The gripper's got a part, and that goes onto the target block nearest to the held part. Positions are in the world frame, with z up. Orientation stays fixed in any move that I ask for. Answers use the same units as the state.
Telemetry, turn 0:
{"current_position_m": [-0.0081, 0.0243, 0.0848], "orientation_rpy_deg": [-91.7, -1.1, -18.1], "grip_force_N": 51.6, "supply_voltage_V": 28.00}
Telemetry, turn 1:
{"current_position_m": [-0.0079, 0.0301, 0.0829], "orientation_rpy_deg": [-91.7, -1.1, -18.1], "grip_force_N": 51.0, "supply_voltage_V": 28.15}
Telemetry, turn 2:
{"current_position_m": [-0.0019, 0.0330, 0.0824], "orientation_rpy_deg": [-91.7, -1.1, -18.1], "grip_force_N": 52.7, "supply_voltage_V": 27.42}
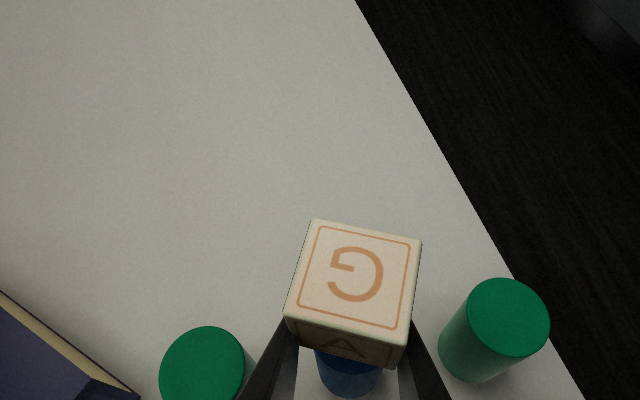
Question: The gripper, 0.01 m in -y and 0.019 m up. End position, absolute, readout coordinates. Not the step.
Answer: [-0.0019, 0.0230, 0.1014]
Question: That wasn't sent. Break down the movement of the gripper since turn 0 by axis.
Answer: [0.0062, 0.0087, -0.0024]
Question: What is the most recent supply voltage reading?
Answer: 27.42 V
